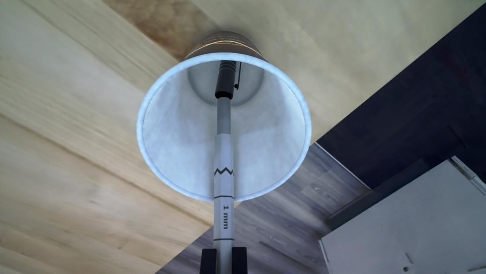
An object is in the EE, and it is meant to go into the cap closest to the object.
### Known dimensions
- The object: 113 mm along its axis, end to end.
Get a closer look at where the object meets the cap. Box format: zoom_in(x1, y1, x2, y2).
zoom_in(170, 60, 270, 160)
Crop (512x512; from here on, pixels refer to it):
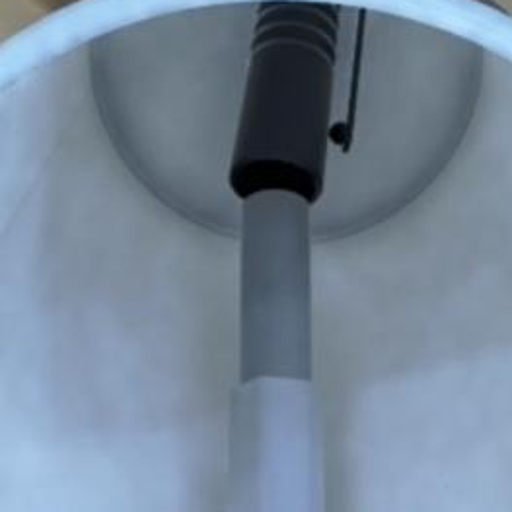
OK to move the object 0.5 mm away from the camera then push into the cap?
Not yet. That move goes the wrong way. Tilt the object's rear end 6° left, pivoting on its leading end. Shift the object 0.5 mm towards the camera. Then push it straight in.
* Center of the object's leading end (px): [275, 208]
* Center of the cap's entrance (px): [275, 186]
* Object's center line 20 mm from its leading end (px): [275, 346]
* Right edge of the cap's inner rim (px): [315, 191]
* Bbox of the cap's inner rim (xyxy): [236, 163, 314, 207]
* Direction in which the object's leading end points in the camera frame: [-0.03, -0.90, 0.43]
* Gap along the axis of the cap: 3.1 mm
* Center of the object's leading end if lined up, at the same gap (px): [272, 206]
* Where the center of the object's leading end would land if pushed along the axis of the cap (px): [278, 188]
